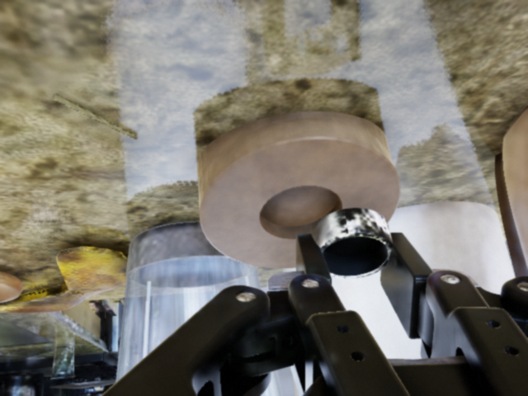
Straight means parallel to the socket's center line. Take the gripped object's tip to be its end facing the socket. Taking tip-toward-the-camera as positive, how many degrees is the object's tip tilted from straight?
-3 degrees

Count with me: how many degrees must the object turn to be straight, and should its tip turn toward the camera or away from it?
3 degrees, toward the camera.

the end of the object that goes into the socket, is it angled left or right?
right

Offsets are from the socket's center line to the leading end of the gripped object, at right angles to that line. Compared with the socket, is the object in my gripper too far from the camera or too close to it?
It's too close to the camera.

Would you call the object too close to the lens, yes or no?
Yes

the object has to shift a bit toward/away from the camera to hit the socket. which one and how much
away, 2.5 mm

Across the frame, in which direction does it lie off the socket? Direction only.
right

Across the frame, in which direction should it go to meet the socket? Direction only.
left

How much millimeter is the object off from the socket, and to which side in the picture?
16.1 mm to the right
